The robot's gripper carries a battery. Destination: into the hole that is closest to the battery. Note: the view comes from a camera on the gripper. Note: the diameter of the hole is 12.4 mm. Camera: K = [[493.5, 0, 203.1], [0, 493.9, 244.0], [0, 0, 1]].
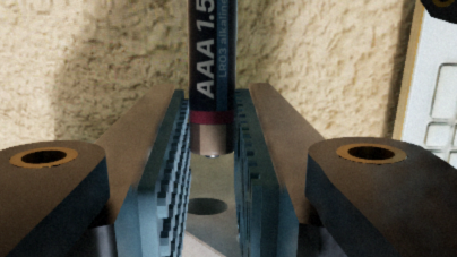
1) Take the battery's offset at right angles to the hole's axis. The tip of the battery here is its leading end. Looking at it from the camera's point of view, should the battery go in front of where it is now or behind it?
behind
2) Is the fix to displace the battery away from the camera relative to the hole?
Yes
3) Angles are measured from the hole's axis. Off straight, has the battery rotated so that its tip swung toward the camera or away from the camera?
Toward the camera
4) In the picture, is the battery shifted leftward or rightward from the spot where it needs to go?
It's shifted rightward.
